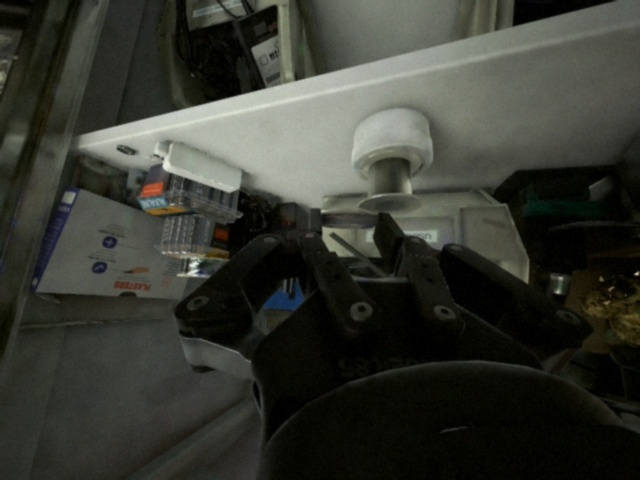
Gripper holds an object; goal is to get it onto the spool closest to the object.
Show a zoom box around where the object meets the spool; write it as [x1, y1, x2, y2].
[200, 50, 450, 300]
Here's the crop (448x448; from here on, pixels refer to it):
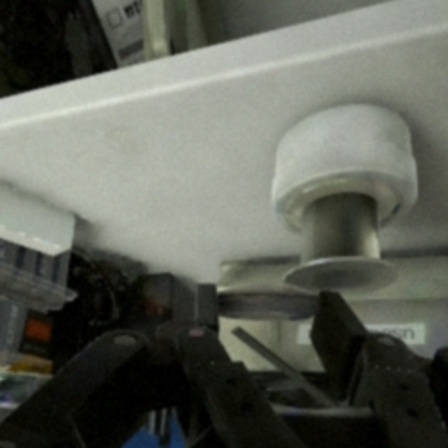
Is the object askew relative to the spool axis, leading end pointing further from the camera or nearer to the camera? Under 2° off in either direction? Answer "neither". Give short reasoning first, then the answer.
If it were straight, the object would be seen about 72° from end-on
It's seen about 81° from end-on
Its back end leans 81 - 72 = 9° further from the camera, so its leading end points nearer to the camera
Answer: Nearer
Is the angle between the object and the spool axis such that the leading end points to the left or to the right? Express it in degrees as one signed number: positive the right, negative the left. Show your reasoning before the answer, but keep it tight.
Leading end at (265, 288)
10 mm back along its center line: (264, 313)
If it were straight, that would be at (264, 313)
The difference has a component of 0.2 px to the left
At about 2.58 px/mm, that's 0.2 / 2.58 = 0.1 mm
Its back end leans asin(0.1 / 10) = 1° that way, so its leading end points to the right
Answer: 1
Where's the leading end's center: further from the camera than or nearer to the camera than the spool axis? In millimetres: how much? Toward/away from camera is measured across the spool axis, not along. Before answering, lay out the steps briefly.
Leading end at (265, 288), spool at (339, 281)
Gap along the axis ≈ 5.6 mm
Pushed straight on, it lands at (266, 274)
Its miss has a component of 7.1 px nearer to the camera
Scale that way ≈ 0.85 px/mm
Offset = 7.1 / 0.85 = 8.4 mm
Answer: Nearer, 8.4 mm
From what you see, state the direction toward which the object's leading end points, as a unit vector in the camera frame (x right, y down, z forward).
[0.03, -1.00, 0.04]
